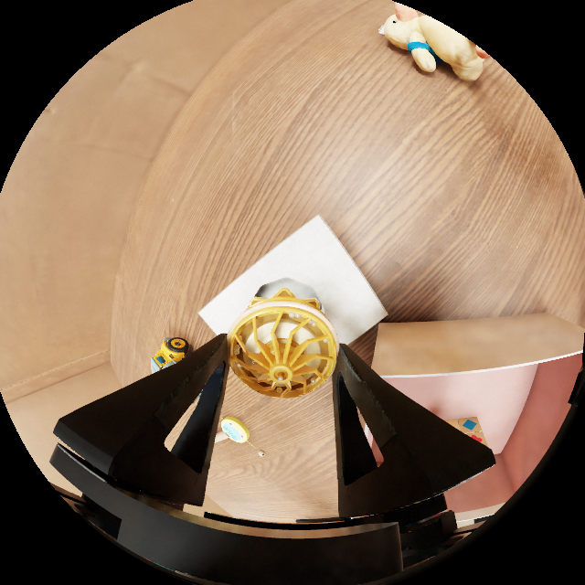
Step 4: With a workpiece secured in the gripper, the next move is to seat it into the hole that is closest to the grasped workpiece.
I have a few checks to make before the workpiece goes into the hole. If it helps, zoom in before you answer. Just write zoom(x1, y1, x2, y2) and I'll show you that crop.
zoom(230, 260, 400, 430)
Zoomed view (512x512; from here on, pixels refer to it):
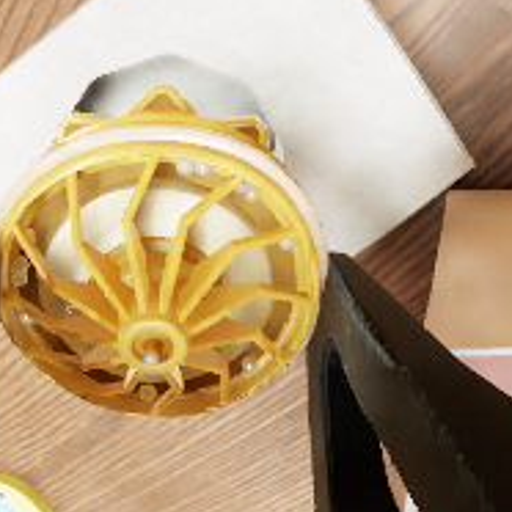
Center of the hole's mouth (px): (166, 170)
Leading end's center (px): (160, 221)
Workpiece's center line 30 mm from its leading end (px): (151, 320)
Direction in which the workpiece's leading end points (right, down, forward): [0.01, -0.28, 0.96]
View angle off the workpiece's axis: 27°
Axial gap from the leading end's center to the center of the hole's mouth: 28.6 mm
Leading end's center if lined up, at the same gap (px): (163, 221)
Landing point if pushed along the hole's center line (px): (165, 170)
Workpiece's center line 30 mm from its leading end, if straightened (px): (153, 308)

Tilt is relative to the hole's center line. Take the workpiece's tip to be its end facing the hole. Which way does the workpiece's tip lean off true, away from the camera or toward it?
Toward

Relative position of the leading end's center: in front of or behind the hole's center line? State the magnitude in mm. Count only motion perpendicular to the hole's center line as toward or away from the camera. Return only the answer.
Behind, 0.1 mm

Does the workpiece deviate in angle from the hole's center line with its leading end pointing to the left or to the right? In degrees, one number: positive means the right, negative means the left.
0
